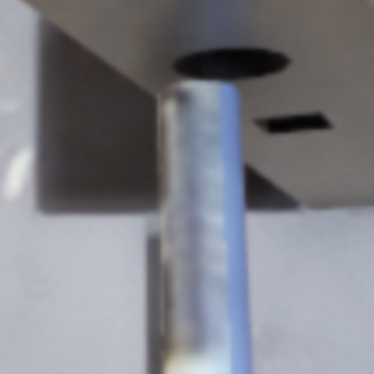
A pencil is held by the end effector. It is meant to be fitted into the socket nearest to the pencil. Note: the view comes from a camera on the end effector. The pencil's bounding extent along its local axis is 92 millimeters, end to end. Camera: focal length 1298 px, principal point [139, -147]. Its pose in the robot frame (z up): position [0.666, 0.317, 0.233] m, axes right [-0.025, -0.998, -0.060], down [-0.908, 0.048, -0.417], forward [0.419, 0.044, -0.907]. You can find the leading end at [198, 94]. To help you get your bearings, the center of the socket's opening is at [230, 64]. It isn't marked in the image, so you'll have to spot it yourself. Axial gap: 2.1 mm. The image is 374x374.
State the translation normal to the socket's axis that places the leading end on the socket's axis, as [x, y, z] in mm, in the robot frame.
[0.0, -3.4, 3.2]
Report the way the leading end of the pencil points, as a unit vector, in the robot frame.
[1.00, -0.01, -0.08]
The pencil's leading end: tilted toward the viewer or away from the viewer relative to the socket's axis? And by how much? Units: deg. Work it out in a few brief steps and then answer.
If it were straight, the pencil would be seen about 76° from end-on
It's seen about 71° from end-on
Its tail end leans 76 - 71 = 5° toward the viewer, so its leading end points away from the viewer
=> away, 5 degrees
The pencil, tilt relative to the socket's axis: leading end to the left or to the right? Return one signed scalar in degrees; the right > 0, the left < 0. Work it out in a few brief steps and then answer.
Leading end at [198, 94]
20 mm back along its center line: [205, 295]
If it were straight, that would be at [207, 297]
The difference has a component of 1.8 px to the left
At about 10.41 px/mm, that's 1.8 / 10.41 = 0.2 mm
Its tail end leans asin(0.2 / 20) = 1° that way, so its leading end points to the right
=> 1
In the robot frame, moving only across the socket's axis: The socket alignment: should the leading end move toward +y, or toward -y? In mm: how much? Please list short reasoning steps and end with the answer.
Move to the right ≈ 3.4 mm, along [0.00, -1.00, 0.01]
Move away from the viewer ≈ -3.1 mm, along [0.00, -0.01, -1.00]
y: 3.4 × -1.0 + -3.1 × -0.01 = -3.4 mm
=> -y, 3.4 mm
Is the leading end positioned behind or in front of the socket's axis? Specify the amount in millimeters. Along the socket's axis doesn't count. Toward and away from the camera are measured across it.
behind, 3.1 mm
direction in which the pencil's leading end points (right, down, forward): [-0.01, -0.87, 0.49]
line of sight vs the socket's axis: 75 degrees
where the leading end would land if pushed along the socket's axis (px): [197, 74]
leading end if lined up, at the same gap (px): [232, 84]
